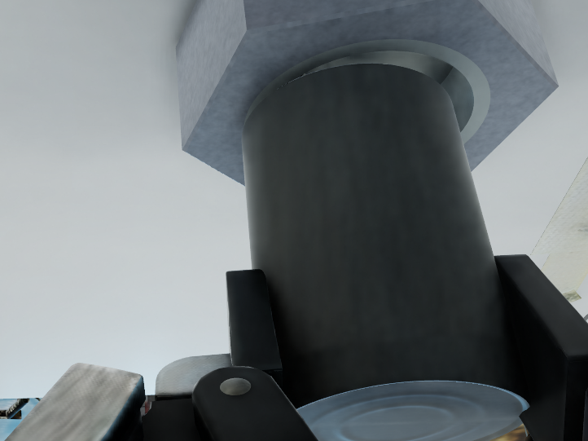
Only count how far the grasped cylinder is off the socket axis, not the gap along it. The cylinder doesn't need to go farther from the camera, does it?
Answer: Yes, it does.
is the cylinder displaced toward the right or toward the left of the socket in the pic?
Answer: toward the left
